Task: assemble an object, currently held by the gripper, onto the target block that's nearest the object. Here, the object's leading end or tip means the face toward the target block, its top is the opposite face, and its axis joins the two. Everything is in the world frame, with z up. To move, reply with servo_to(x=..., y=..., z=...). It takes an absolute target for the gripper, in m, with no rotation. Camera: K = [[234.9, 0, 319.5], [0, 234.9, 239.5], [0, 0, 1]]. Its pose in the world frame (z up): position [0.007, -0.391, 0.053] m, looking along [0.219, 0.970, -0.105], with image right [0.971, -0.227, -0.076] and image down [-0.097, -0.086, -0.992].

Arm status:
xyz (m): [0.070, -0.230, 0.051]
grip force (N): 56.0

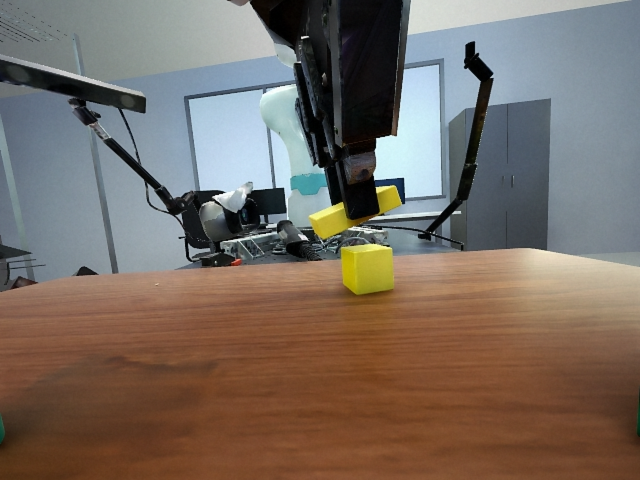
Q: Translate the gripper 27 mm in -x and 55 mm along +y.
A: servo_to(x=0.043, y=-0.175, z=0.051)
